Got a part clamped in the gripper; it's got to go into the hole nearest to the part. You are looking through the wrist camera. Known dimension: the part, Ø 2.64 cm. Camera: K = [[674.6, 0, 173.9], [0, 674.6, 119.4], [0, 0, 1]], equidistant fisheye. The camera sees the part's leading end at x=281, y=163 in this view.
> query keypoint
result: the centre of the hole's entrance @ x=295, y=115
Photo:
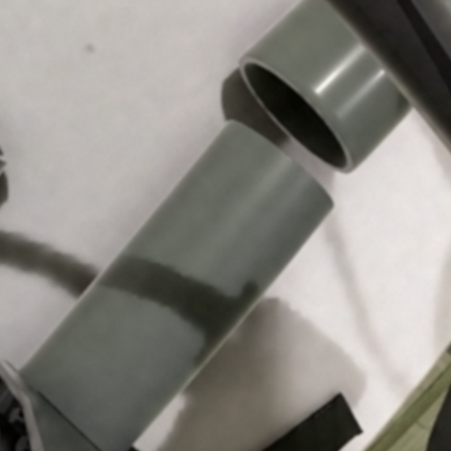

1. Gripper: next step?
Swing the part's back end 6.9° toward the top of the picture, pivoting on its leading end. Shift the part 4.8 mm toward the top of the picture and 1.9 mm away from the viewer. Then slide it straight in.
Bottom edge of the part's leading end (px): x=334, y=206
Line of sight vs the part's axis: 81.6°
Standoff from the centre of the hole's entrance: 9.1 mm
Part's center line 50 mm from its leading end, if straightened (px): x=90, y=343
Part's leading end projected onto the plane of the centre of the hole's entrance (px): x=314, y=131
